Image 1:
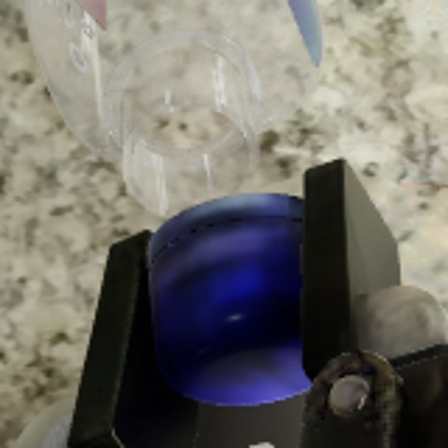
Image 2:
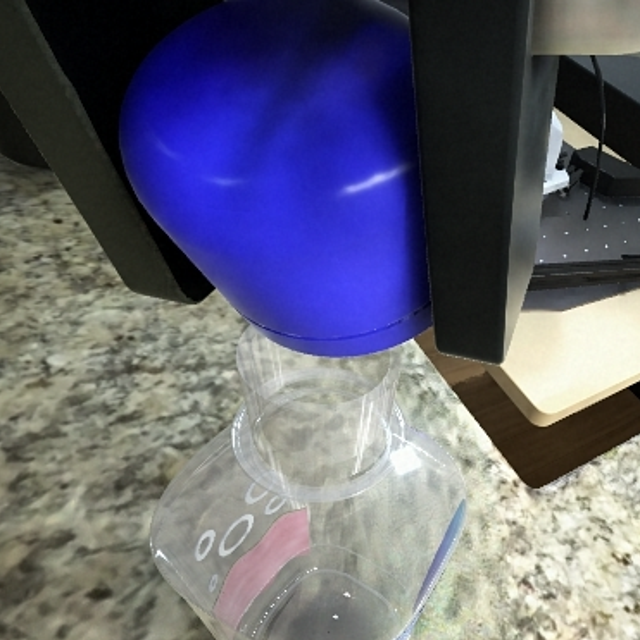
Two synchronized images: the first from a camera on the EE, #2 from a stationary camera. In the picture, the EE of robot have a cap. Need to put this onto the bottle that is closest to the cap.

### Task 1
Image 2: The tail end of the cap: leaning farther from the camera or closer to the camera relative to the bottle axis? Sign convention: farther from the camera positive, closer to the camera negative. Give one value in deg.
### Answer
-16
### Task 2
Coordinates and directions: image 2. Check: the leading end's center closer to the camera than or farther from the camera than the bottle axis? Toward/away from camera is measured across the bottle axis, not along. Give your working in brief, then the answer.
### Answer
Image 2: leading end at (355, 247), bottle at (323, 352)
Image 1: leading end at (242, 241), bottle at (191, 161)
Let g be the gap along the axis, d the offset away from image 2's camera, and s the offset to the right in image 2
s ≈ 4.0 mm
In image 2 it looks 13.0 mm out along the axis: 0.7 g + 0.71 d - 0.02 s = 13.0
In image 1 it looks 13.5 mm out along the axis: 0.55 g - 0.57 d - 0.61 s = 13.5
Solving: g = 23.8 mm, d = -5.0 mm
Final answer: Closer
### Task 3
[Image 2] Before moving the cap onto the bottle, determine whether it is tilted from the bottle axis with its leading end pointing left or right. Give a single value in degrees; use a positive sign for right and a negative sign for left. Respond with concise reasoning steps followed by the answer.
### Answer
Leading end at (355, 247)
20 mm back along its center line: (277, 78)
If it were straight, that would be at (364, 51)
The difference has a component of 88.5 px left
At about 12.85 px/mm, that's 88.5 / 12.85 = 6.9 mm
Its tail end leans asin(6.9 / 20) = 20° that way, so its leading end points right
Final answer: +20
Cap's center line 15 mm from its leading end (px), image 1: (253, 336)
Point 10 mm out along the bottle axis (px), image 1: (195, 194)
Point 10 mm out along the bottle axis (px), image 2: (322, 304)
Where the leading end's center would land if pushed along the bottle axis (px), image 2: (348, 376)
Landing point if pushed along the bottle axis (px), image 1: (226, 157)
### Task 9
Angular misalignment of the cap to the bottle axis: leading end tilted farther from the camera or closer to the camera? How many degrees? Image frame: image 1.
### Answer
25° closer
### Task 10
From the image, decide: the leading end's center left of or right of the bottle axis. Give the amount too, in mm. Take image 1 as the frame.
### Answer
6.4 mm right
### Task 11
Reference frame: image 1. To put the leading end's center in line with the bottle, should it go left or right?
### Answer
Left
